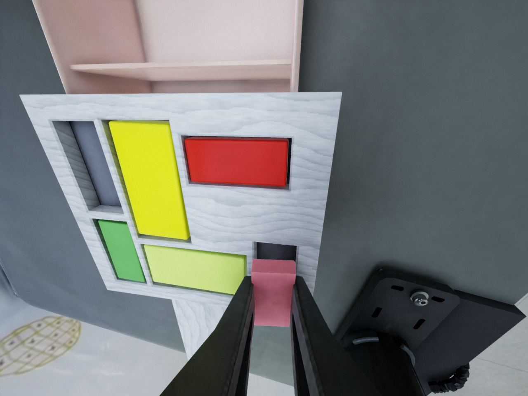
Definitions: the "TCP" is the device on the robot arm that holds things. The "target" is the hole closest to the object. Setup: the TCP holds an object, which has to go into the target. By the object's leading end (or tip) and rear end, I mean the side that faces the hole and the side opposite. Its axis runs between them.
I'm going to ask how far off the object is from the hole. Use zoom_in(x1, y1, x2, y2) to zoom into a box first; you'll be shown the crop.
zoom_in(200, 180, 360, 340)
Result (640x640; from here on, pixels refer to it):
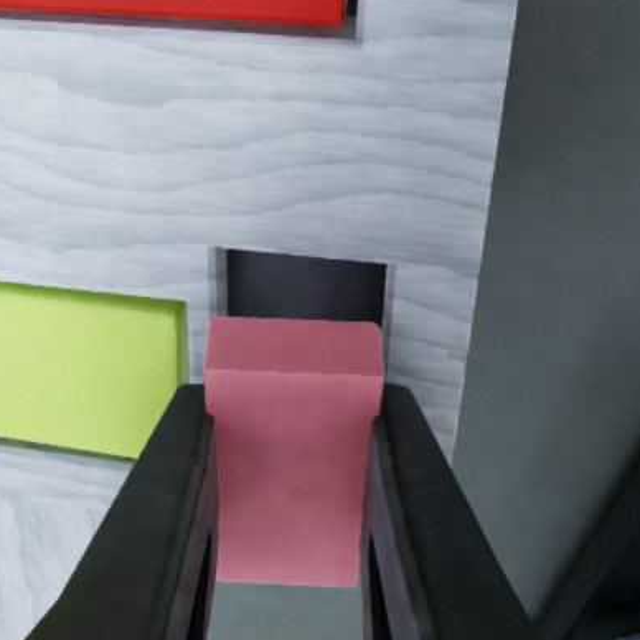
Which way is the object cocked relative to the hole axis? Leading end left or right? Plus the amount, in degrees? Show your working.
Leading end at (289, 434)
10 mm back along its center line: (288, 513)
If it were straight, that would be at (279, 505)
The difference has a component of 10.3 px right
At about 8.76 px/mm, that's 10.3 / 8.76 = 1.2 mm
Its rear end leans asin(1.2 / 10) = 7° that way, so its leading end points left
So: Left, 7°
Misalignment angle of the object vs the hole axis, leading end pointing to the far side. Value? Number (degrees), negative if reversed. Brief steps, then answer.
Leading end at (289, 434)
10 mm back along its center line: (288, 513)
If it were straight, that would be at (279, 505)
The difference has a component of 6.5 px to the far side
At about 5.86 px/mm, that's 6.5 / 5.86 = 1.1 mm
Its rear end leans asin(1.1 / 10) = 6° that way, so its leading end points to the near side
So: -6
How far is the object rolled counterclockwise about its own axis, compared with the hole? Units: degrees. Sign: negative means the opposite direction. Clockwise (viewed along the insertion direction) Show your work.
Across its leading end, its midline runs from (214, 431) to (366, 438)
Matched to the hole, that would run from (214, 432) to (366, 437)
So it's rolled about 1° clockwise
So: -1
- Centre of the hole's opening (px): (296, 398)
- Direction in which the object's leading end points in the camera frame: [0.05, -0.53, 0.85]
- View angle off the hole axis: 47°
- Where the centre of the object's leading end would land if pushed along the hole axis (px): (295, 397)
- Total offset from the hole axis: 0.2 mm
